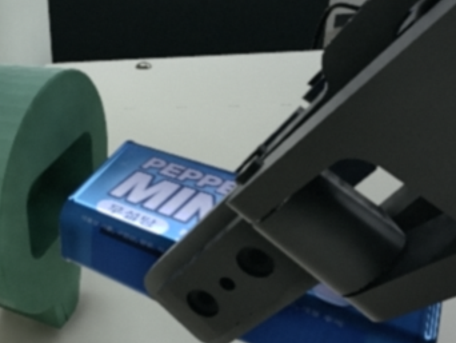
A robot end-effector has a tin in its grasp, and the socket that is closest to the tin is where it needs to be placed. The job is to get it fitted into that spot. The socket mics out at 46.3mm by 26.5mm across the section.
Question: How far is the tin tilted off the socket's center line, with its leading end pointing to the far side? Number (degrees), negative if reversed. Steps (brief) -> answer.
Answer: If it were straight, the tin would be seen about 71° from end-on
It's seen about 68° from end-on
Its rear end leans 71 - 68 = 3° to the near side, so its leading end points to the far side
Answer: 3
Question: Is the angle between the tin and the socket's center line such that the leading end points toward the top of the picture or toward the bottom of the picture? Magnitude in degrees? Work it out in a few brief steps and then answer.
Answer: Leading end at (97, 196)
50 mm back along its center line: (282, 269)
If it were straight, that would be at (292, 236)
The difference has a component of 33.4 px toward the bottom of the picture
At about 4.11 px/mm, that's 33.4 / 4.11 = 8.1 mm
Its rear end leans asin(8.1 / 50) = 9° that way, so its leading end points toward the top of the picture
Answer: up, 9°
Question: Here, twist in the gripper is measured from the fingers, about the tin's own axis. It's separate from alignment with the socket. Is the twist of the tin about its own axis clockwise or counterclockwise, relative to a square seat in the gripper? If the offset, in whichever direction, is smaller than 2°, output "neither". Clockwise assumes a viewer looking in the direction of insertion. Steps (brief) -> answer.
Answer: Across its leading end, its midline runs from (97, 225) to (98, 166)
Square in the fingers, that would run from (94, 228) to (101, 163)
So it's rolled about 9° counterclockwise
Answer: counterclockwise
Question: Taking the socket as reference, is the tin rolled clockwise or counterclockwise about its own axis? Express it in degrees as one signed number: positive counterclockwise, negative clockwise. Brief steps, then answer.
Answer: Across its leading end, its midline runs from (97, 225) to (98, 166)
Matched to the socket, that would run from (94, 227) to (100, 164)
So it's rolled about 7° counterclockwise
Answer: 7
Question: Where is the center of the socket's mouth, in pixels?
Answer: (63, 191)
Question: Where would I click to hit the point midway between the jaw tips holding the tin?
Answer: (226, 249)
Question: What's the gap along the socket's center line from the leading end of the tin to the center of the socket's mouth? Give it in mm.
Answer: 10.9 mm
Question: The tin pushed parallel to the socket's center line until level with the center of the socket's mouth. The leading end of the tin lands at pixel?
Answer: (64, 190)
